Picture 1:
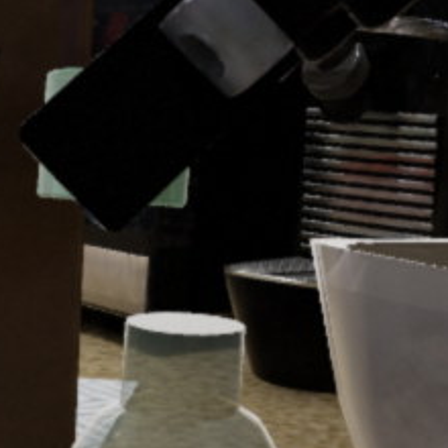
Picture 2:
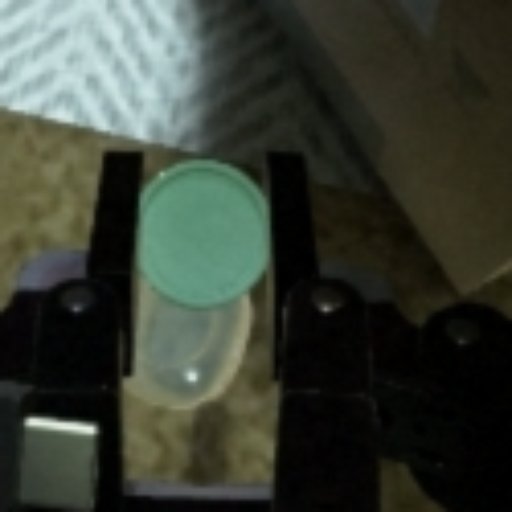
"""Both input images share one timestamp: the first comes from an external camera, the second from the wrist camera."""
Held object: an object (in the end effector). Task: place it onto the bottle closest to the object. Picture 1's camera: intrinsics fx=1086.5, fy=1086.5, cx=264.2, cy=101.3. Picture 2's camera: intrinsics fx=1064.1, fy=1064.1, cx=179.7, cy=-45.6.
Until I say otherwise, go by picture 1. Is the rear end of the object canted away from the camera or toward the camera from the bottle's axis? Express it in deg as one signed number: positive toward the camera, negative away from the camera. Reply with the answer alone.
-4
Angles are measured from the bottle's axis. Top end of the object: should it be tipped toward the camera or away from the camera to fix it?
toward
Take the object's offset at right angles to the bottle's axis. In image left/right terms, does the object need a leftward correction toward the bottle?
No
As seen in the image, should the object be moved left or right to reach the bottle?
Right
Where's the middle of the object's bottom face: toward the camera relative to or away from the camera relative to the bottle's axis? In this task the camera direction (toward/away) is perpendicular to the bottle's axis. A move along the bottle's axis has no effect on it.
away
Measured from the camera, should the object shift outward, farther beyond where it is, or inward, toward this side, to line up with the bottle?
Inward
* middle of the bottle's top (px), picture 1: (185, 323)
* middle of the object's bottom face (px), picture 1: (112, 201)
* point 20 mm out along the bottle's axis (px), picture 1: (194, 197)
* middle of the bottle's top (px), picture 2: (165, 316)
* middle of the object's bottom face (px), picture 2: (200, 243)
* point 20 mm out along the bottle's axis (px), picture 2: (154, 310)
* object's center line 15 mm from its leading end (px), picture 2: (201, 235)
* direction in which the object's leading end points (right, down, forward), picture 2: [0.01, 0.35, 0.94]
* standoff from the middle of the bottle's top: 18.1 mm
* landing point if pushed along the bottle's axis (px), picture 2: (206, 253)
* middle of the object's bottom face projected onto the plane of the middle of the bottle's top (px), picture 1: (104, 311)
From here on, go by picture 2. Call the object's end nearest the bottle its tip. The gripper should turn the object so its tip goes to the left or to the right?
So the tip goes to the right.
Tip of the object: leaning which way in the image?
Left
